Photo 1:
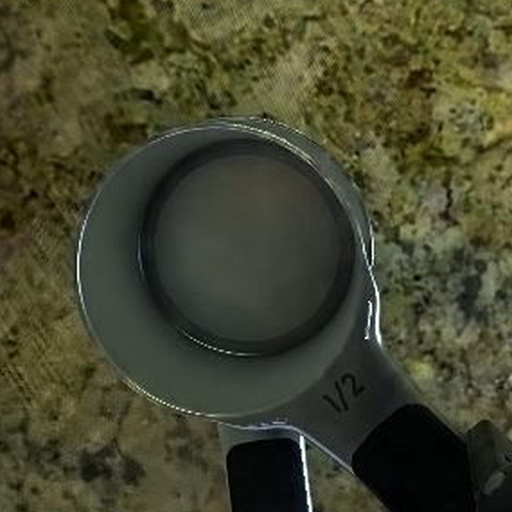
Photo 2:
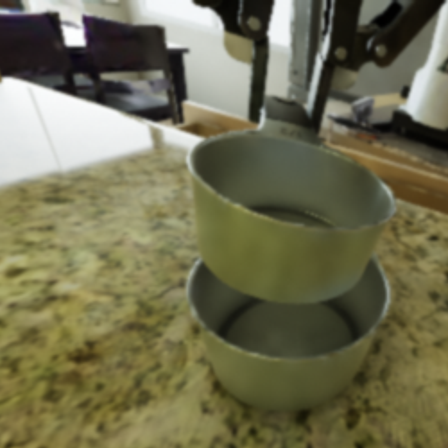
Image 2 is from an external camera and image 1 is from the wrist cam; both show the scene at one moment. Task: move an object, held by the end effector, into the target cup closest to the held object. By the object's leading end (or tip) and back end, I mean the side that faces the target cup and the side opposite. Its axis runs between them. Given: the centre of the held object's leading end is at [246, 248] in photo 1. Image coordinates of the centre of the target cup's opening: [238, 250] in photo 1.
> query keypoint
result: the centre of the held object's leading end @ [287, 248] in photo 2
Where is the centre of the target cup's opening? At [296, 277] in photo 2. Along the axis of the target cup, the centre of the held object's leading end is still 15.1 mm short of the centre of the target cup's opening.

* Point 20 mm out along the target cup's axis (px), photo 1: [229, 258]
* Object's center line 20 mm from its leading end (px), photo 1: [230, 262]
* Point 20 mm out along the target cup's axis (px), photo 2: [299, 241]
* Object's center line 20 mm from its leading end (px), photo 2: [295, 207]
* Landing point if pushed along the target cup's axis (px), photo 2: [285, 275]
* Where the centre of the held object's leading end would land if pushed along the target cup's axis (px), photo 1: [252, 243]
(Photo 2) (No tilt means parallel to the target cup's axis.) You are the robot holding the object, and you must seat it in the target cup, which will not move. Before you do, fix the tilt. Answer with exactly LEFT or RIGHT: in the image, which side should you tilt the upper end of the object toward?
LEFT
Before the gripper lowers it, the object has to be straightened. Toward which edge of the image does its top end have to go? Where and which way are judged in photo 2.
Left
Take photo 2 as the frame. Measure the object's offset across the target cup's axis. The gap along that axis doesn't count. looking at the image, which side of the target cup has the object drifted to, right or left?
left
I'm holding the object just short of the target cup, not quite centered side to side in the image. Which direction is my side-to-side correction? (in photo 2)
Rightward.
